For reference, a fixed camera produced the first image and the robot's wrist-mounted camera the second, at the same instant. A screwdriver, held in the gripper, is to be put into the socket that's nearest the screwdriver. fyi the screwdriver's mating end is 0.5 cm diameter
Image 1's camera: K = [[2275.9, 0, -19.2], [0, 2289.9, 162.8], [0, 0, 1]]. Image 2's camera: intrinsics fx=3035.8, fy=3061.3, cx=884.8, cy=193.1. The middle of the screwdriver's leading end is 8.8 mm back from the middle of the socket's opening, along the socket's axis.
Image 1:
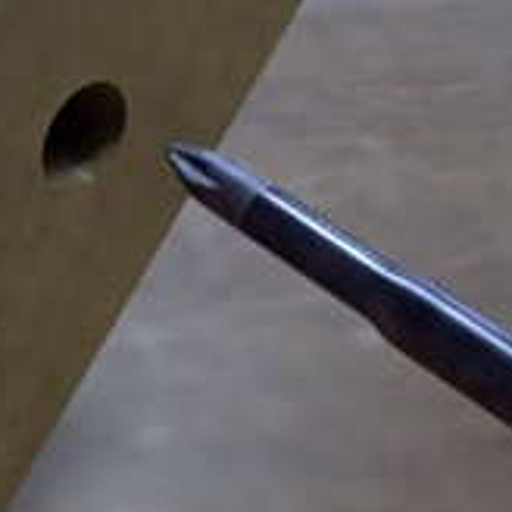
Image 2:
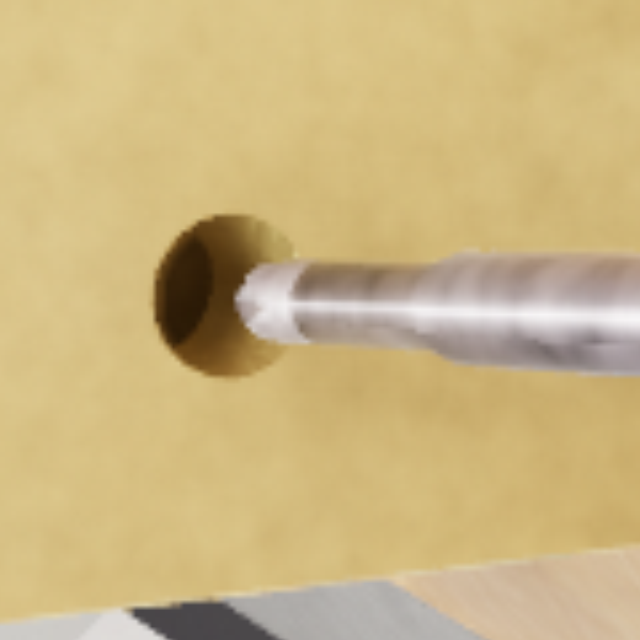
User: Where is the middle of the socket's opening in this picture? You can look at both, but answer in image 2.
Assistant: [231, 296]

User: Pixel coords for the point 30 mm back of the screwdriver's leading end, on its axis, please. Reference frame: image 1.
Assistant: [431, 326]

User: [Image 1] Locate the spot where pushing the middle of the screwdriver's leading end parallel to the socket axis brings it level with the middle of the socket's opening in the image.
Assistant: [102, 111]

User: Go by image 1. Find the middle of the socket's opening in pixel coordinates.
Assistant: [84, 135]

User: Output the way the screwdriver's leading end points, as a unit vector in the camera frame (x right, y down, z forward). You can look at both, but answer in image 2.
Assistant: [-0.61, 0.01, 0.79]

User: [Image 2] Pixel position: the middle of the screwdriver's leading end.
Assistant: [244, 299]

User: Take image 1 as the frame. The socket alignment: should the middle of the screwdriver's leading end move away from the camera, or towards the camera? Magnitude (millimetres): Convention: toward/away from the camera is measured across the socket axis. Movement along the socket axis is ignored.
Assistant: towards, 0.5 mm

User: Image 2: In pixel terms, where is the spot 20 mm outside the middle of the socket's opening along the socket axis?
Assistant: [361, 316]

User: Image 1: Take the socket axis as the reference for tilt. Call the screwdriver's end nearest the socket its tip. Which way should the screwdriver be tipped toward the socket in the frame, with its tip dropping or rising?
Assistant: dropping

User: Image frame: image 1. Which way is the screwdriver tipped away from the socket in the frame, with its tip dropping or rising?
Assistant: rising

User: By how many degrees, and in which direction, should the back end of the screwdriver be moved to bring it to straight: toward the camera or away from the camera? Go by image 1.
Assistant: 2°, toward the camera

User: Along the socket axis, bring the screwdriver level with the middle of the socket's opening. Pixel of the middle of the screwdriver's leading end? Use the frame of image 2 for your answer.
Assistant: [191, 291]

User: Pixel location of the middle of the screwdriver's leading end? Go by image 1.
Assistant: [171, 150]

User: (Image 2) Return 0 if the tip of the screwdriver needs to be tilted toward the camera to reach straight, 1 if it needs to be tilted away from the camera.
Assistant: 1
